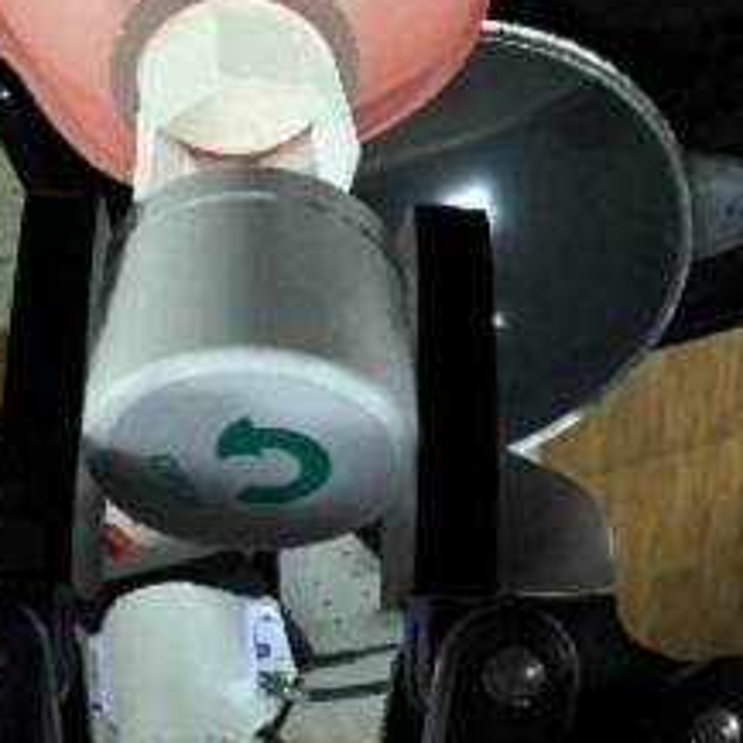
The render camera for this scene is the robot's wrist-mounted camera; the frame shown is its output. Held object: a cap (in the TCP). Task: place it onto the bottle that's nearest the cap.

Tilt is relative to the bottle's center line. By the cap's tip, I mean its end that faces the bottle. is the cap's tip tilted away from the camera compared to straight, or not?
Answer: no
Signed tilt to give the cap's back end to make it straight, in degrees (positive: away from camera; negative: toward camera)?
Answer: -4°
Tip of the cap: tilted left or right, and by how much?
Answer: Right by 5°
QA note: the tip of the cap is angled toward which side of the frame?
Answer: Right
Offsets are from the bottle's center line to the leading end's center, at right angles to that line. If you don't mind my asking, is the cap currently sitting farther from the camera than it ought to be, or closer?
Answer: farther
